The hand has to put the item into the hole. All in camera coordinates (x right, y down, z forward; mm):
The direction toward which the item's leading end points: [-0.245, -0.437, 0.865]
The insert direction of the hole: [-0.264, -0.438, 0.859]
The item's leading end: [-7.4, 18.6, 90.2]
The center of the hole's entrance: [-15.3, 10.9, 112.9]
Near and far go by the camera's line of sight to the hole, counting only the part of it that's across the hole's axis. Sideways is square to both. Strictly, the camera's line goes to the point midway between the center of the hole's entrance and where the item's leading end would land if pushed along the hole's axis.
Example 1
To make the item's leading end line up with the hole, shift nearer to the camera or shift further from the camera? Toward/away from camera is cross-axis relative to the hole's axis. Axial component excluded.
Further

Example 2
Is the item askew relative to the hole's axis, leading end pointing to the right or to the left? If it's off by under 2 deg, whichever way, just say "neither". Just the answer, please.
neither

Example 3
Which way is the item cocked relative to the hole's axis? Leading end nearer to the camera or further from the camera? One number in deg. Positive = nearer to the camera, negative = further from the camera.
-0.4

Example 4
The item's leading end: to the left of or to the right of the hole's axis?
Right
